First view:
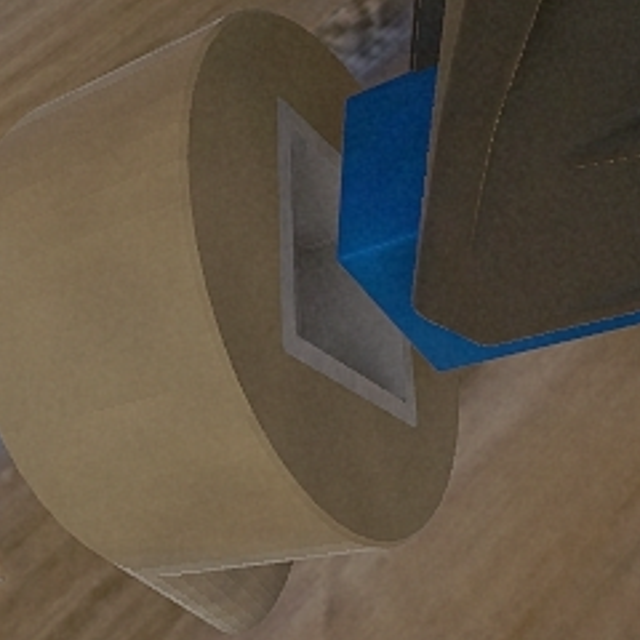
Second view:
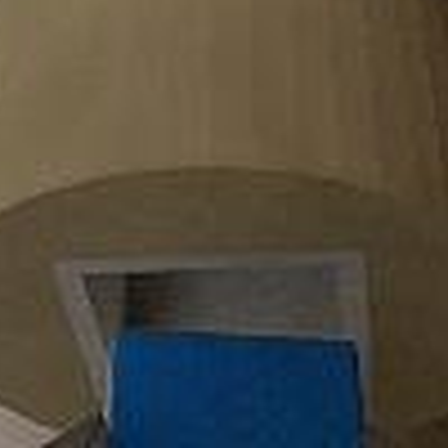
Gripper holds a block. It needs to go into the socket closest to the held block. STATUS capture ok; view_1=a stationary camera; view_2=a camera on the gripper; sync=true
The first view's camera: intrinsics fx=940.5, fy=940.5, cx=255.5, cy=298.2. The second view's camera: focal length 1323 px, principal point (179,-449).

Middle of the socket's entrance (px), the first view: (350,269)
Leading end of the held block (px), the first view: (390,237)
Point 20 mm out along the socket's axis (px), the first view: (501,224)
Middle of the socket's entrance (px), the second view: (221,331)
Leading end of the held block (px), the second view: (223,387)
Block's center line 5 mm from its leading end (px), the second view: (224,439)
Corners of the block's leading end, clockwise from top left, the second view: (114,324), (357,337), (322,444), (101,433)
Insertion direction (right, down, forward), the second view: [0.03, -0.57, 0.82]
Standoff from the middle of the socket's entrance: 7.4 mm
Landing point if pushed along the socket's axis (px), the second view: (223,316)
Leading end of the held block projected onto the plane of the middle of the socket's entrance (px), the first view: (336,253)
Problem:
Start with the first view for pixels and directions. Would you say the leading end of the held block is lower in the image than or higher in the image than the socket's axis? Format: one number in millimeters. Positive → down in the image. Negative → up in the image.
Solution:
-2.4
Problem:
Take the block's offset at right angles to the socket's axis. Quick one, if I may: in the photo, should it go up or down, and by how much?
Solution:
Down, 2.4 mm
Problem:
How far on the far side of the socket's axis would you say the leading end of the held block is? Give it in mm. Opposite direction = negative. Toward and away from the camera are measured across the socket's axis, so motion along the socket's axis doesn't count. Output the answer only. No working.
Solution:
-2.7
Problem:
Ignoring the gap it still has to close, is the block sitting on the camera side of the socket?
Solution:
Yes
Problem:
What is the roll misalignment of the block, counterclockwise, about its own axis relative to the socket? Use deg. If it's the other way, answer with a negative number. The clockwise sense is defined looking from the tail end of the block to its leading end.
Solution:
-12
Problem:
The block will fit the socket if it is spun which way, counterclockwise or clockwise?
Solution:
counterclockwise
